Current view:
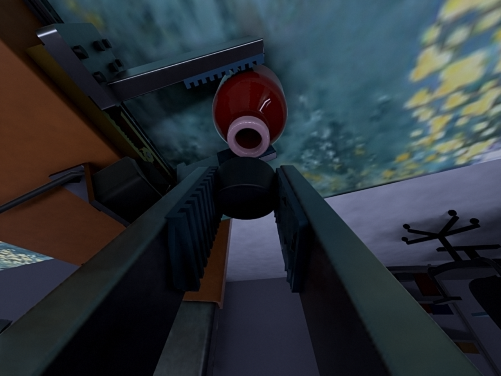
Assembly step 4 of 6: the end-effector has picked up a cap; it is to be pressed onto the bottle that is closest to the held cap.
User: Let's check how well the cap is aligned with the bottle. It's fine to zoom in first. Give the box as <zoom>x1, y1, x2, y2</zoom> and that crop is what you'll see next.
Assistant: <zoom>170, 100, 300, 230</zoom>
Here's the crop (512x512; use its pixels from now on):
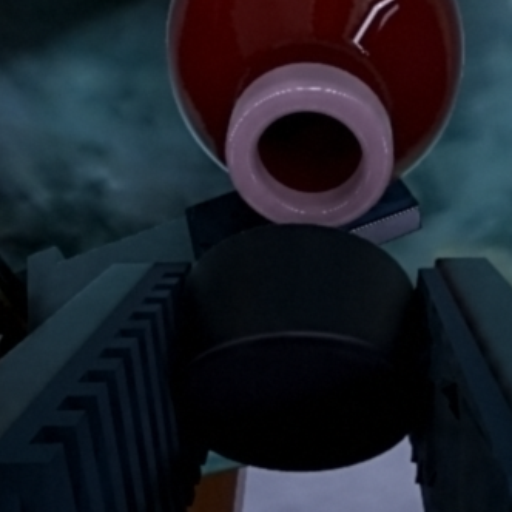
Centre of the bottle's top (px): (308, 166)
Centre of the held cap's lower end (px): (299, 310)
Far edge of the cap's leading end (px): (295, 379)
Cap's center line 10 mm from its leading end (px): (296, 383)
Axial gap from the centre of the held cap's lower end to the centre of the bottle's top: 21.9 mm
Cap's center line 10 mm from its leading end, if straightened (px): (295, 381)
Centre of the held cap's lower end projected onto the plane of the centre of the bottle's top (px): (307, 193)
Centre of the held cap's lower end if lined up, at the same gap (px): (300, 283)
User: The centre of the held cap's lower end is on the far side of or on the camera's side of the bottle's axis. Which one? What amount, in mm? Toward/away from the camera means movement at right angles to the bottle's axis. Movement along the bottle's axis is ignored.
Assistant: 4.1 mm to the far side
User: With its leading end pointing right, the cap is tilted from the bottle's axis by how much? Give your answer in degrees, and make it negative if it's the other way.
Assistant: -1
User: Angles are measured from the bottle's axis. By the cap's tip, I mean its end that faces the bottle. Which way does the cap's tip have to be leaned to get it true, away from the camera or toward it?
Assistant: Away
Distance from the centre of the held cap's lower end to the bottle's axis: 4.1 mm
